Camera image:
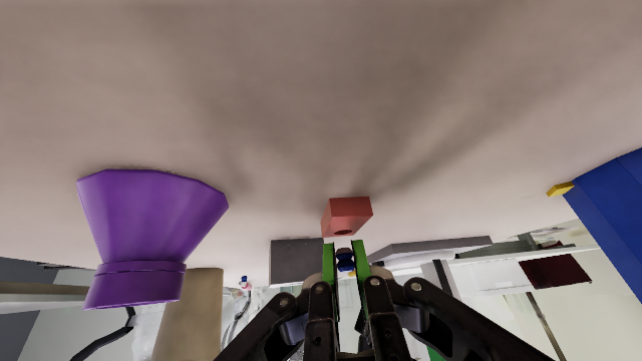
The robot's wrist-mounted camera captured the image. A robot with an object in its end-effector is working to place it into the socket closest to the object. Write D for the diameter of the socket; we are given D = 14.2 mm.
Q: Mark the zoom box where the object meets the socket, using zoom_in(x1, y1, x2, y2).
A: zoom_in(290, 190, 400, 300)
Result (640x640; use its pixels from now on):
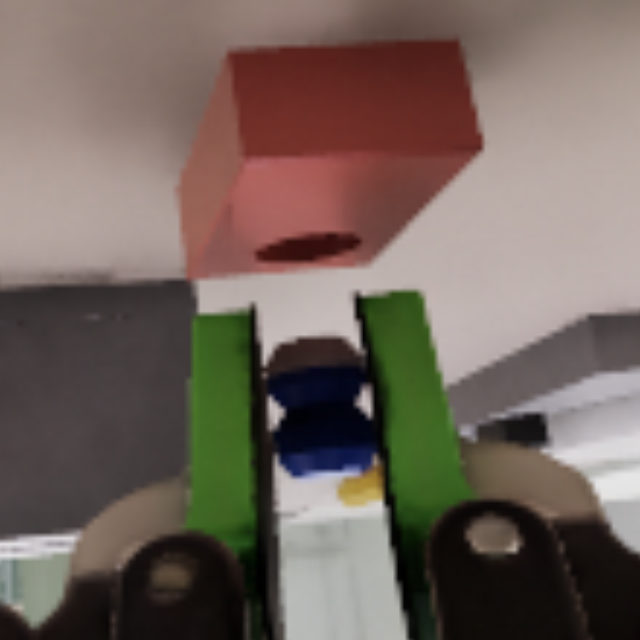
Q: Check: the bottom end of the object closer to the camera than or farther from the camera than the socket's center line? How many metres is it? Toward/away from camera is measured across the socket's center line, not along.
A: Unclear from this view: somewhere between 0.0020 m farther and 0.0160 m farther. I'd look again from closer, or from another side.
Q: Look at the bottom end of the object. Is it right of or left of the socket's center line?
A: Left
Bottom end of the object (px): [310, 342]
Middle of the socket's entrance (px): [307, 249]
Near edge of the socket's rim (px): [305, 235]
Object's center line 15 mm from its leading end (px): [329, 466]
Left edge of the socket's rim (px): [253, 256]
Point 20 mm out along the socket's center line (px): [333, 410]
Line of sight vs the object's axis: 80°
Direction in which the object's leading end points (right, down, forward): [-0.11, -0.87, 0.48]
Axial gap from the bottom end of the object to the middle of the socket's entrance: 0.0107 m
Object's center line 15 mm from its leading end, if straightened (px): [329, 466]
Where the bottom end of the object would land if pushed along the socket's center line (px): [298, 261]
